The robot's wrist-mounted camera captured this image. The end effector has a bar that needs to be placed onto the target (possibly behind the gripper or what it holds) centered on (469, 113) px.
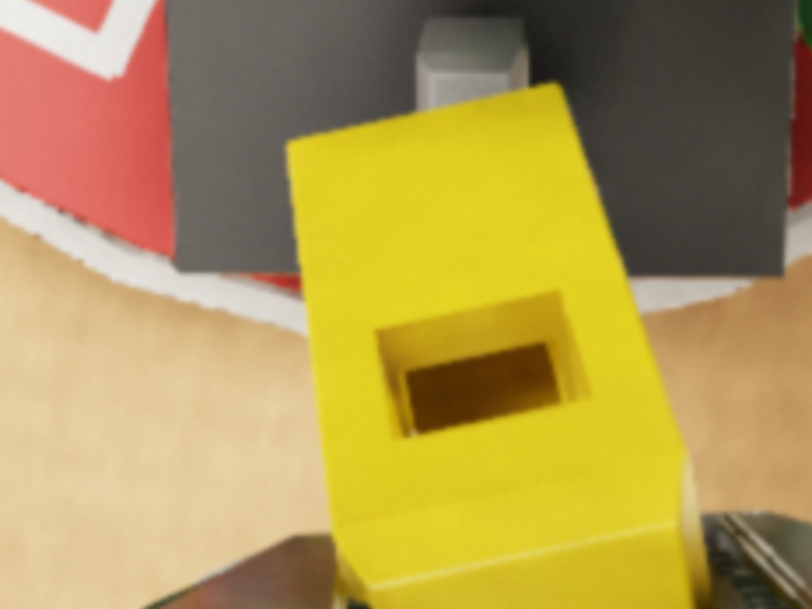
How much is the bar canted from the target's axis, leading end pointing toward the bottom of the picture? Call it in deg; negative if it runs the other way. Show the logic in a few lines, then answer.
Leading end at (447, 231)
30 mm back along its center line: (521, 555)
If it were straight, that would be at (412, 440)
The difference has a component of 118.7 px toward the bottom of the picture
At about 22.54 px/mm, that's 118.7 / 22.54 = 5.3 mm
Its rear end leans asin(5.3 / 30) = 10° that way, so its leading end points toward the top of the picture
=> -10

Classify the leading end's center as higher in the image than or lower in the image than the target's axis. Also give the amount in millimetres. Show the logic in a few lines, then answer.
Leading end at (447, 231), target at (469, 113)
Gap along the axis ≈ 23.3 mm
Pushed straight on, it lands at (465, 120)
Its miss has a component of 7.4 px toward the bottom of the picture
Scale that way ≈ 16.44 px/mm
Offset = 7.4 / 16.44 = 0.5 mm
=> lower, 0.5 mm

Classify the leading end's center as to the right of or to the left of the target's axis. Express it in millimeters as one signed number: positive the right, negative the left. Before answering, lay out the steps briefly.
Leading end at (447, 231), target at (469, 113)
Gap along the axis ≈ 23.3 mm
Pushed straight on, it lands at (465, 120)
Its miss has a component of 3.9 px to the left
Scale that way ≈ 16.83 px/mm
Offset = 3.9 / 16.83 = 0.2 mm
=> -0.2

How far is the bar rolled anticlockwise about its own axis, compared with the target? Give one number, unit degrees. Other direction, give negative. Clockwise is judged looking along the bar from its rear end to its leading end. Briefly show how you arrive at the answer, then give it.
Across its leading end, its midline runs from (314, 260) to (581, 202)
Matched to the target, that would run from (311, 238) to (583, 225)
So it's rolled about 11° anticlockwise
=> 11

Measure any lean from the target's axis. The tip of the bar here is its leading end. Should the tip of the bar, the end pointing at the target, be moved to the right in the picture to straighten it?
Yes

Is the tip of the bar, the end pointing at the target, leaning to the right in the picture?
No
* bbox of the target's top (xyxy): [420, 65, 518, 161]
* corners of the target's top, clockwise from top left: (420, 65), (518, 65), (518, 161), (421, 160)
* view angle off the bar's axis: 27°
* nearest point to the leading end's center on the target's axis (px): (452, 223)
